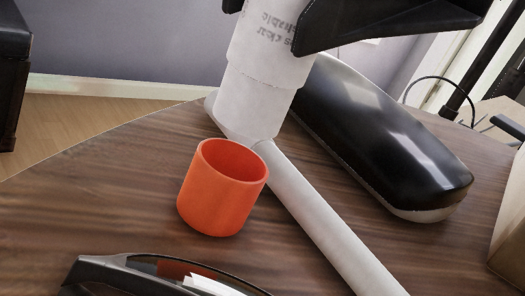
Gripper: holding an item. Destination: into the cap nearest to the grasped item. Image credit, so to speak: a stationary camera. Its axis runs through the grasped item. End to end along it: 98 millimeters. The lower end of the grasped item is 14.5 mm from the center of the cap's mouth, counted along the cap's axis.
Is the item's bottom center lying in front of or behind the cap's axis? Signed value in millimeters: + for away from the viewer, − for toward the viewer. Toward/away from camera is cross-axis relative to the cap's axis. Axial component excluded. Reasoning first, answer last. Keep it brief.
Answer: Bottom at (245, 120), cap at (234, 159)
Gap along the axis ≈ 14.5 mm
Pushed straight in, it lands at (230, 154)
Its miss has a component of 3.0 px away from the viewer
Scale that way ≈ 1.4 px/mm
Offset = 3.0 / 1.4 = 2.1 mm
Final answer: 2.1

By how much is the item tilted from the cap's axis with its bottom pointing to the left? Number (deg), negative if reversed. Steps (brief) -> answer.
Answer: Bottom at (245, 120)
30 mm back along its center line: (277, 37)
If it were straight, that would be at (282, 39)
The difference has a component of 4.9 px to the left
At about 3.25 px/mm, that's 4.9 / 3.25 = 1.5 mm
Its back end leans asin(1.5 / 30) = 3° that way, so its bottom points to the right
Final answer: -3
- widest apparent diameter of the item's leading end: 70 px
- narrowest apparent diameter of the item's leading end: 29 px
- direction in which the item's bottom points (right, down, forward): [-0.34, 0.82, 0.46]
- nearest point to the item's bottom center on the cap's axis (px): (250, 124)
